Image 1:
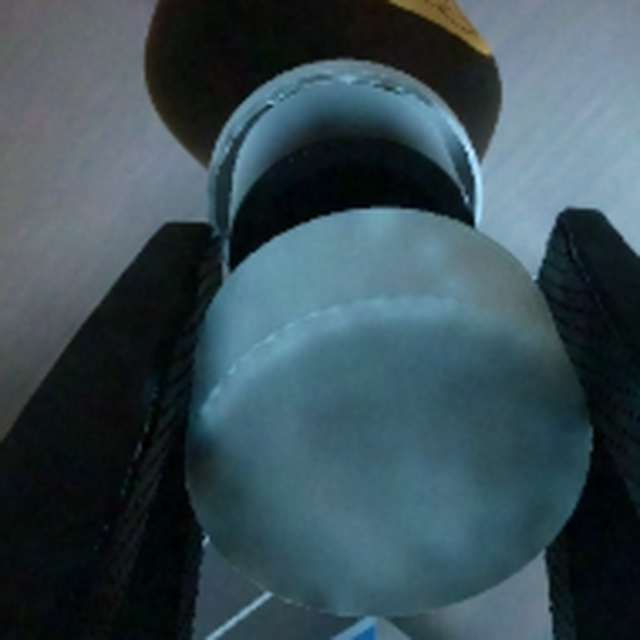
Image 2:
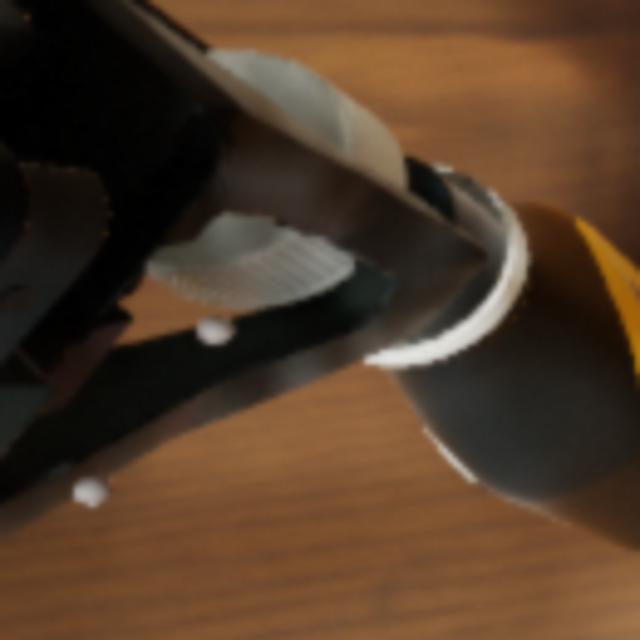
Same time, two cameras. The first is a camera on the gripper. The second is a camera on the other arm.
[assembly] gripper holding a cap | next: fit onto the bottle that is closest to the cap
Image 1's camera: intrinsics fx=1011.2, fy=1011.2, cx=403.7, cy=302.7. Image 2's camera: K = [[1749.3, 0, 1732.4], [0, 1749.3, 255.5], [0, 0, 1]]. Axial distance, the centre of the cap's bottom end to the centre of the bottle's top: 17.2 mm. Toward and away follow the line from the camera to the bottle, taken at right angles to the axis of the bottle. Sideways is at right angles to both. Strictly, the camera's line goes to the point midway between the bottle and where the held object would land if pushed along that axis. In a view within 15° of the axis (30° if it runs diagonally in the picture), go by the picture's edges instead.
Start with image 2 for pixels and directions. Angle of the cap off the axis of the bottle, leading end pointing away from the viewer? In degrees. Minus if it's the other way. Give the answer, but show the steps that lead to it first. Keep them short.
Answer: If it were straight, the cap would be seen about 34° from end-on
It's seen about 35° from end-on
Its back end leans 35 - 34 = 1° away from the viewer, so its leading end points toward the viewer
Answer: -1
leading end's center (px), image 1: [378, 372]
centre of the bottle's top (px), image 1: [354, 258]
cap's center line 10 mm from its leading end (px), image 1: [388, 445]
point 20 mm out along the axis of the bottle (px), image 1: [372, 368]
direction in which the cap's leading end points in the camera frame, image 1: [-0.10, -0.49, 0.87]
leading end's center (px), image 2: [273, 197]
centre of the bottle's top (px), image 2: [353, 228]
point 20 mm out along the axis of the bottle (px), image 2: [272, 174]
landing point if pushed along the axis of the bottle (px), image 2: [343, 243]
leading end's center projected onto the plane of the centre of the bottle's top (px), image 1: [362, 278]

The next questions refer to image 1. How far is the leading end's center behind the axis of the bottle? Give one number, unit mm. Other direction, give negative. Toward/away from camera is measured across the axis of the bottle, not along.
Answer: 2.4

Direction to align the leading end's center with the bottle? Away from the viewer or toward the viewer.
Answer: toward
